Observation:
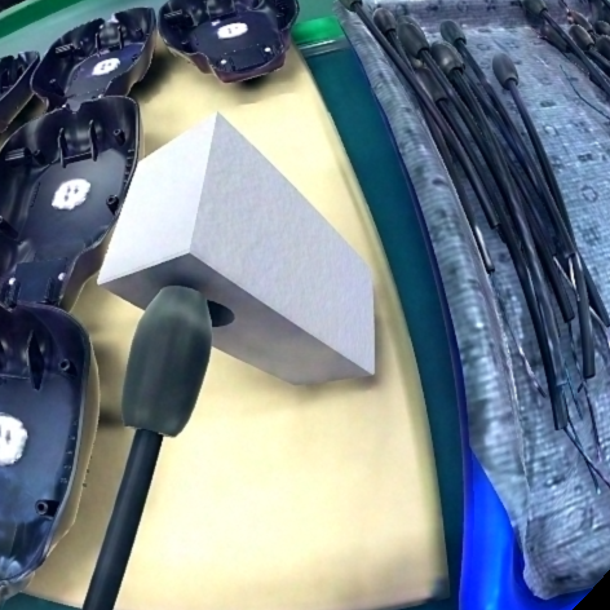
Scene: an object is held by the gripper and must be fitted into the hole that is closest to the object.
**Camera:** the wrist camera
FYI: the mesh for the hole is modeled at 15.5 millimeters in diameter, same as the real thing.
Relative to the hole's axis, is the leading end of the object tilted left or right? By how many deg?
0°
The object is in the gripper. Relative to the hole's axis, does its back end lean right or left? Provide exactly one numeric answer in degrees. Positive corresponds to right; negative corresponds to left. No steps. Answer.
0
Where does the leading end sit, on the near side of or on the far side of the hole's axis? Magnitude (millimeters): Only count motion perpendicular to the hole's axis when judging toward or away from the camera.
11 mm to the near side
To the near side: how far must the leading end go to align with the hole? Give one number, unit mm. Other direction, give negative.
-11
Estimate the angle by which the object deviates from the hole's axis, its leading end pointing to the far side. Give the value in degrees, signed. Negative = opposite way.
-1
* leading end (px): (183, 296)
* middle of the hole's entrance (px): (199, 313)
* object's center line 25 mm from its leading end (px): (153, 421)
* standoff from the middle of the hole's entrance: 2 mm
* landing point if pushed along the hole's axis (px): (185, 288)
